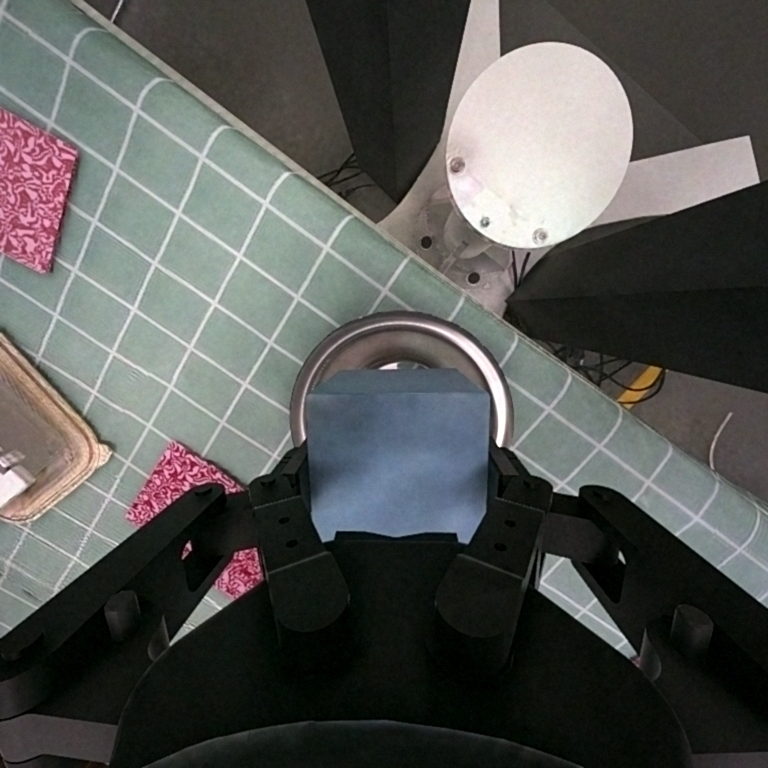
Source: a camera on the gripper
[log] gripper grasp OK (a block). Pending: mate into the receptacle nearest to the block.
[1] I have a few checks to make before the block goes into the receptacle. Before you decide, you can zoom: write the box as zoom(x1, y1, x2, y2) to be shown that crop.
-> zoom(170, 180, 630, 640)
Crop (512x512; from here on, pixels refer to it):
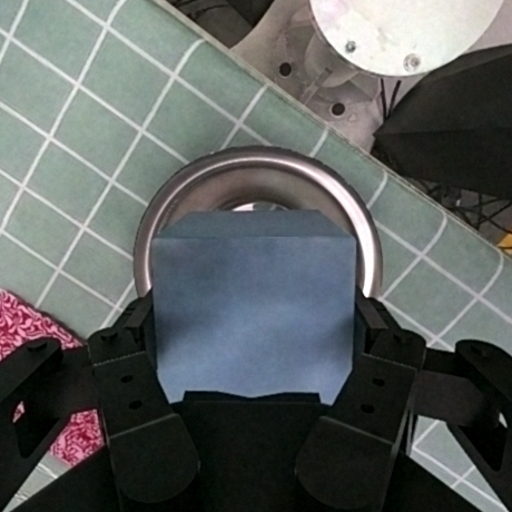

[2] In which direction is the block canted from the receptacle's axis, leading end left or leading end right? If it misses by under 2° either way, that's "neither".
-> neither

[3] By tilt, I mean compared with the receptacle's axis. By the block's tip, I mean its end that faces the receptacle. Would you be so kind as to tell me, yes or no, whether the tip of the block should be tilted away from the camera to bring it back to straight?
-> No

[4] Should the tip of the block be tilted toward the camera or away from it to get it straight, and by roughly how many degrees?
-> Toward the camera, 3°

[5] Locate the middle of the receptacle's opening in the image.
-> x=255, y=273

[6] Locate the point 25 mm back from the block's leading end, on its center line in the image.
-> x=254, y=294

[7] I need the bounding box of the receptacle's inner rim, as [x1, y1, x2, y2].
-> [137, 149, 377, 379]

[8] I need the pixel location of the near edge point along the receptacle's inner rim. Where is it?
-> x=260, y=148

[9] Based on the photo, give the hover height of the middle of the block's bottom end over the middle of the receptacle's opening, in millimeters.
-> 6

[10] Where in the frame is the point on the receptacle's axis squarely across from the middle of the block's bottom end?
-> x=255, y=277

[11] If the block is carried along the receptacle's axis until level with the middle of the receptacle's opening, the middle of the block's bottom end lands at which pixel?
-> x=254, y=273
